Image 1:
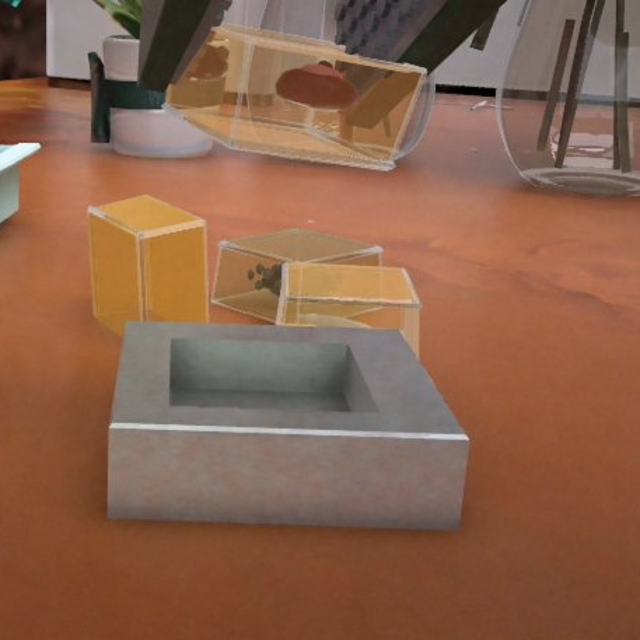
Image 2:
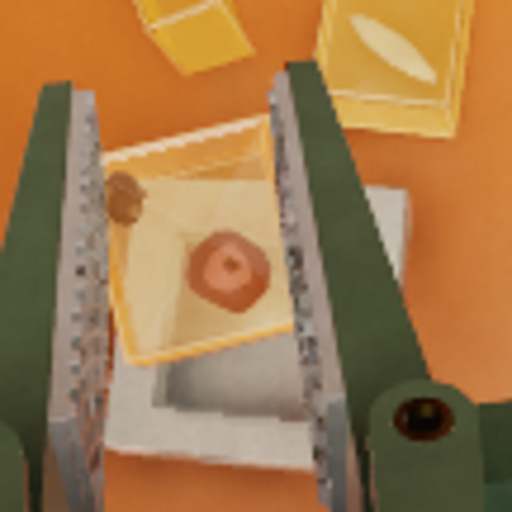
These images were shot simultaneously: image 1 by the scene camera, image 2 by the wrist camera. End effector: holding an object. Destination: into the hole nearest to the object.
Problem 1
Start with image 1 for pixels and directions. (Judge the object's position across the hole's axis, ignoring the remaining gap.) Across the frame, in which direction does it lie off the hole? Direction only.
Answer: left
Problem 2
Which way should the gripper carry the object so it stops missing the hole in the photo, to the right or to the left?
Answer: It should carry it to the right.
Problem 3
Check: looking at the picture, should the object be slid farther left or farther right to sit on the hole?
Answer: Farther right
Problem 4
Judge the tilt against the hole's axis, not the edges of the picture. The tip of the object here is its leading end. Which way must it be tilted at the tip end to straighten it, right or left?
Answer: right
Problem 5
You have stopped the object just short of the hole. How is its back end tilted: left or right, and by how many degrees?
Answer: Right, 9°
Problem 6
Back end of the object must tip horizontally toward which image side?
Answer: Left
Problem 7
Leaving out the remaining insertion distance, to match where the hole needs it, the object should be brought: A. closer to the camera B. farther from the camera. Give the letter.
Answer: A
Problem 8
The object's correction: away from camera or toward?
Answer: Toward the camera.
